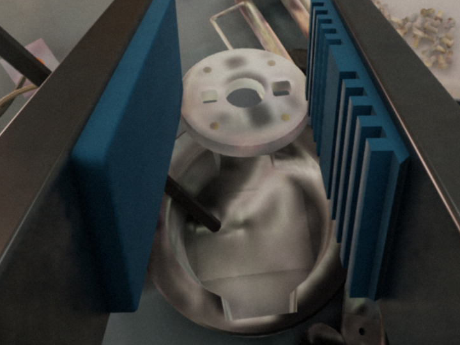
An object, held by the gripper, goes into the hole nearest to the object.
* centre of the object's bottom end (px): [244, 102]
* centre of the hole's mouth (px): [250, 209]
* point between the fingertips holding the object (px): [244, 49]
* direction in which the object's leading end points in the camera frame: [-0.02, 0.66, 0.75]
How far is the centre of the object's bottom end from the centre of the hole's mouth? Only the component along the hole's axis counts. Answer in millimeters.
Unclear when looking along the axis: about 14 to 26 mm. A side view would help.
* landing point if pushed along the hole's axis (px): [248, 147]
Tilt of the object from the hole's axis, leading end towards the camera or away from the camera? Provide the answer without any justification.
towards
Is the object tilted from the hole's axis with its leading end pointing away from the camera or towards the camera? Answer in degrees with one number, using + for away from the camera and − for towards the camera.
-14
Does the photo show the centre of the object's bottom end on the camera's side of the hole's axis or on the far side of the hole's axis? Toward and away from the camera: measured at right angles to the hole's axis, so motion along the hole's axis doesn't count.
far side
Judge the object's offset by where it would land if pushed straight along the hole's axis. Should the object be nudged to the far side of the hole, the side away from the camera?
No
